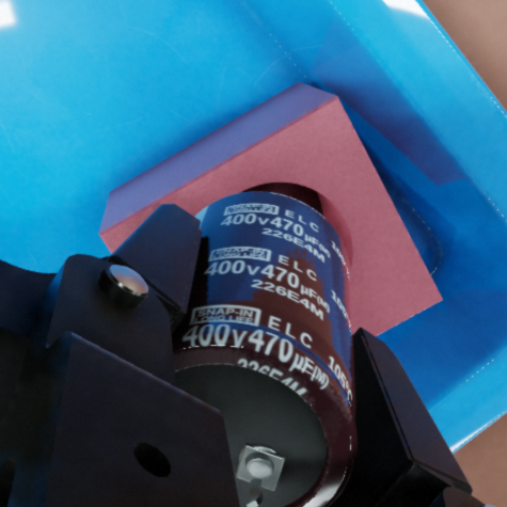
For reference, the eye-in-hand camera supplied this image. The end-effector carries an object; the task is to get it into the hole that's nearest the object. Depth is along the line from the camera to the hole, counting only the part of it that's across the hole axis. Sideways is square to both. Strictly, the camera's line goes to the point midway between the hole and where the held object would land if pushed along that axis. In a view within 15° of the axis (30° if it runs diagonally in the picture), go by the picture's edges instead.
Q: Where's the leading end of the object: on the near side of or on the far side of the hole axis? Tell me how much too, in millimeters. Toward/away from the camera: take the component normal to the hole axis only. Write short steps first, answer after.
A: Leading end at (261, 269), hole at (276, 257)
Gap along the axis ≈ 19.5 mm
Pushed straight in, it lands at (247, 238)
Its miss has a component of 29.9 px to the near side
Scale that way ≈ 4.52 px/mm
Offset = 29.9 / 4.52 = 6.6 mm
Final answer: near side, 6.6 mm
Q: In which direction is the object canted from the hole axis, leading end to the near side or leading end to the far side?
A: near side
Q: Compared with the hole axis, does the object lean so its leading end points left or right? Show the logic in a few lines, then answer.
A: Leading end at (261, 269)
30 mm back along its center line: (242, 367)
If it were straight, that would be at (291, 338)
The difference has a component of 58.2 px left
At about 6.97 px/mm, that's 58.2 / 6.97 = 8.4 mm
Its tail end leans asin(8.4 / 30) = 16° that way, so its leading end points right
Final answer: right
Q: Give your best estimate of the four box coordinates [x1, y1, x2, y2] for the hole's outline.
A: [199, 182, 352, 329]
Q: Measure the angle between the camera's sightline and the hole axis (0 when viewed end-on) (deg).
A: 20°
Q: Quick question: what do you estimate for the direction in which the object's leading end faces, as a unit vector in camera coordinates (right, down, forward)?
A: [0.18, -0.40, 0.90]
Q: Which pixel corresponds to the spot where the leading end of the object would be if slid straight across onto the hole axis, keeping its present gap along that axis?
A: (294, 290)
